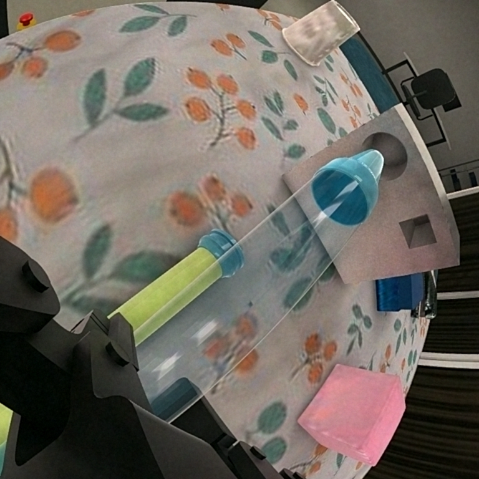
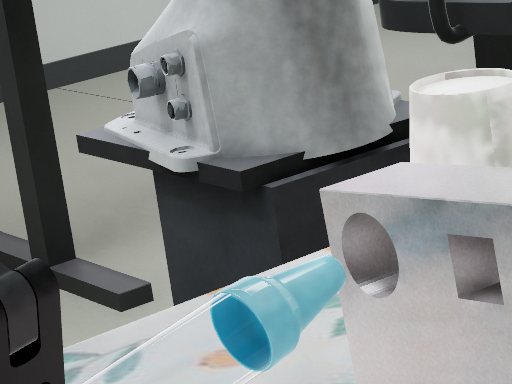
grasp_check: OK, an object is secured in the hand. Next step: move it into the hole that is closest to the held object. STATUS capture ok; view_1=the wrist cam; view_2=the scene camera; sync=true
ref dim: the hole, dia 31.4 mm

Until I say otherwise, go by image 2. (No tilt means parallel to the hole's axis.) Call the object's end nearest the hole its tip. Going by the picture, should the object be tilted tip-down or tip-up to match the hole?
tip-down
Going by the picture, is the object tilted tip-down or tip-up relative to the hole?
tip-up
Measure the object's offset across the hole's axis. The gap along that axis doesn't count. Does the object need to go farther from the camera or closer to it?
Closer to the camera, by 3.5 mm.
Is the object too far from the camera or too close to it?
Too far from the camera, by 3.5 mm.
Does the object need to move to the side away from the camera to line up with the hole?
No
